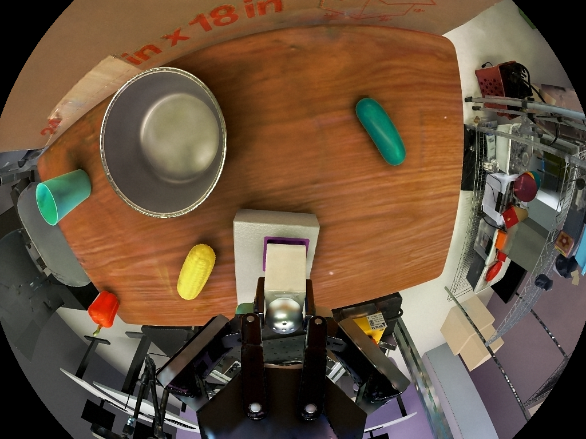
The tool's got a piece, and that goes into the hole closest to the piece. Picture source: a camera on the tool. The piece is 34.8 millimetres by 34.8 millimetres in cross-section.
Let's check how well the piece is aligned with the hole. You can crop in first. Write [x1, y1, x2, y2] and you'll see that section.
[200, 200, 350, 350]
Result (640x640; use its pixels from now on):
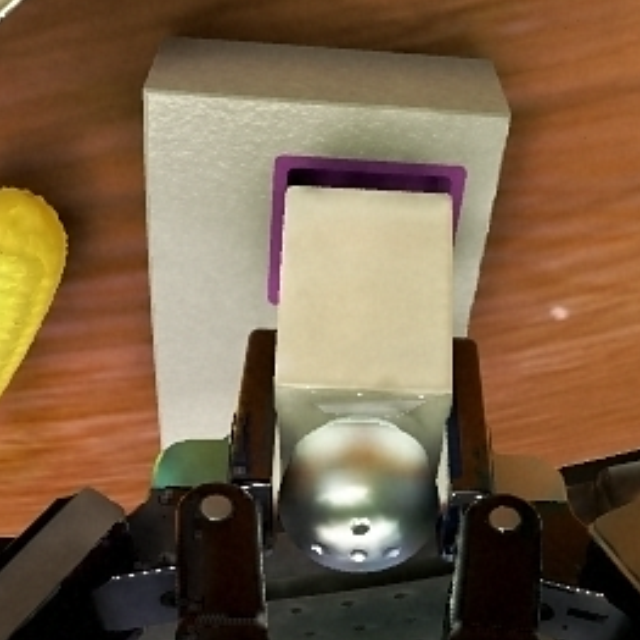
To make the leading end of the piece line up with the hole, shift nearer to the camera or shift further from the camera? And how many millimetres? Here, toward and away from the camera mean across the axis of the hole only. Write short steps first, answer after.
Leading end at [365, 255], hole at [363, 239]
Gap along the axis ≈ 8.9 mm
Pushed straight in, it lands at [364, 231]
Its miss has a component of 7.7 px nearer to the camera
Scale that way ≈ 3.55 px/mm
Offset = 7.7 / 3.55 = 2.2 mm
Answer: further, 2.2 mm
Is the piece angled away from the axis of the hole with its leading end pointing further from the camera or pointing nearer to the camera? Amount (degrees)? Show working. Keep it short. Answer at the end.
Leading end at [365, 255]
50 mm back along its center line: [360, 422]
If it were straight, that would be at [377, 426]
The difference has a component of 5.2 px nearer to the camera
At about 3.75 px/mm, that's 5.2 / 3.75 = 1.4 mm
Its back end leans asin(1.4 / 50) = 2° that way, so its leading end points further from the camera
Answer: further, 2°
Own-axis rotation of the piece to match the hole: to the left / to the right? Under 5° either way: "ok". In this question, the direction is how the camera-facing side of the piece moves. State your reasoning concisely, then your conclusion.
Across its leading end, its midline runs from [286, 250] to [444, 259]
Matched to the hole, that would run from [286, 247] to [444, 261]
So it's rolled about 3° to the left
Answer: ok
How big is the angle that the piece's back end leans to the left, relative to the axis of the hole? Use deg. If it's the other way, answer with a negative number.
3
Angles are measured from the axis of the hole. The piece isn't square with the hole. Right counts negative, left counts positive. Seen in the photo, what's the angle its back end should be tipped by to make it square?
-3°
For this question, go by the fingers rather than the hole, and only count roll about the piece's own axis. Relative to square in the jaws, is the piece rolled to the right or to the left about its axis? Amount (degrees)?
0°
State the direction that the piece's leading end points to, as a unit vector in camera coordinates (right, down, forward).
[-0.01, -0.43, 0.90]
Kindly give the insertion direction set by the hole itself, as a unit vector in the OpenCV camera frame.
[-0.07, -0.45, 0.89]
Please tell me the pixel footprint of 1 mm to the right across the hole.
4.4
